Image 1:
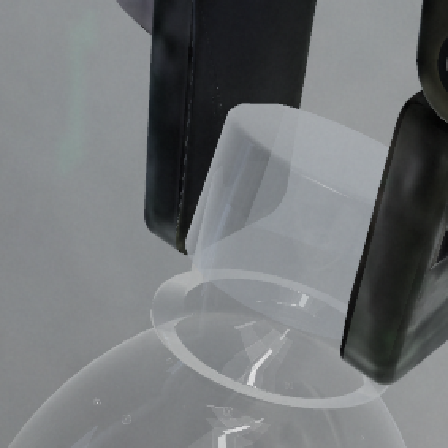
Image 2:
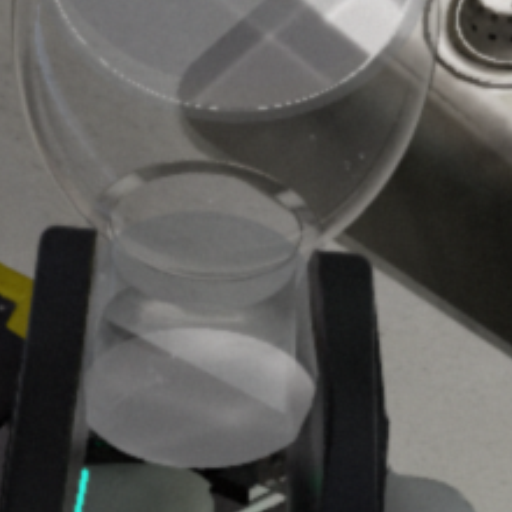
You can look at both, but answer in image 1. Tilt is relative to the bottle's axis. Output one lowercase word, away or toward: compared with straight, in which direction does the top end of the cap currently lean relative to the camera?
away

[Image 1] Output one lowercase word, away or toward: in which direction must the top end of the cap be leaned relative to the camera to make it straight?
toward

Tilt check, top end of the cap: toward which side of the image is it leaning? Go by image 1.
Right

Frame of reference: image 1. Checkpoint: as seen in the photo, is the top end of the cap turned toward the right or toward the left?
right

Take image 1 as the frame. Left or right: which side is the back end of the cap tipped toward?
Right
